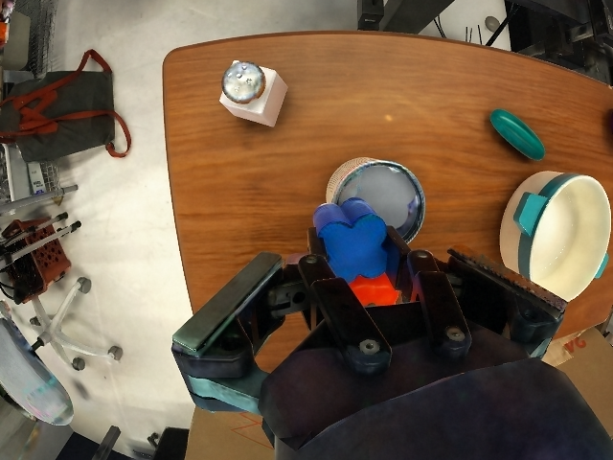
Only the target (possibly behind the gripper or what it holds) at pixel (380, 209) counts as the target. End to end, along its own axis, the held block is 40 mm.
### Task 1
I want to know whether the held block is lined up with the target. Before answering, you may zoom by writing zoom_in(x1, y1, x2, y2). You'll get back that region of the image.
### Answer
zoom_in(240, 100, 490, 350)
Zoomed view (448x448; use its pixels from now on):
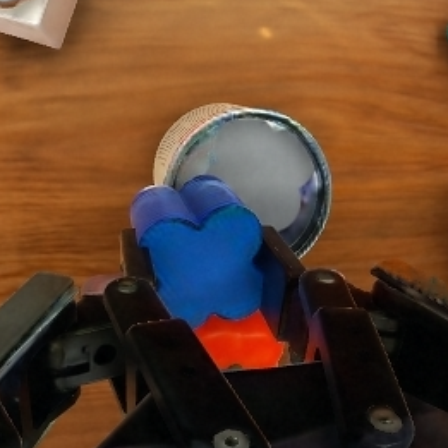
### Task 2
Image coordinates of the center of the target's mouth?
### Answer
(250, 196)
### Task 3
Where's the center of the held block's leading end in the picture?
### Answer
(185, 228)
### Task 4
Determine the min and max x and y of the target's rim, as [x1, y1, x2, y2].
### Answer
[172, 118, 323, 271]
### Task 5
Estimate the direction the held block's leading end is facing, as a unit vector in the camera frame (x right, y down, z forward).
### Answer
[-0.04, -0.32, 0.95]
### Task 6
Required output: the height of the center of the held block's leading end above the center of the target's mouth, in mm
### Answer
2.7
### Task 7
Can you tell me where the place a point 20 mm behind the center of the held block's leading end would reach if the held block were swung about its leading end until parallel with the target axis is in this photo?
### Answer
(192, 245)
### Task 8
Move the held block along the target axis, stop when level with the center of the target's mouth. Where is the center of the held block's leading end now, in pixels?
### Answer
(184, 226)
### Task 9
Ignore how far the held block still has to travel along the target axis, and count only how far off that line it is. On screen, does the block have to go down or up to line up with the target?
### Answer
Up
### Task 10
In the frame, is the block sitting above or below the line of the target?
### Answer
Below
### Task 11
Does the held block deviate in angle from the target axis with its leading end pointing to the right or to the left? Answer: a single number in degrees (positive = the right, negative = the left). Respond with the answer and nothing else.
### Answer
-2
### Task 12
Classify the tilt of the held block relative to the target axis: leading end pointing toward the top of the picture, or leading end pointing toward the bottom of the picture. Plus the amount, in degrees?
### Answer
3° up
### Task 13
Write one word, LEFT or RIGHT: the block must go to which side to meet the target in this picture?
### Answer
RIGHT
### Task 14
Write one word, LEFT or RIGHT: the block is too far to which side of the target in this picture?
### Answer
LEFT
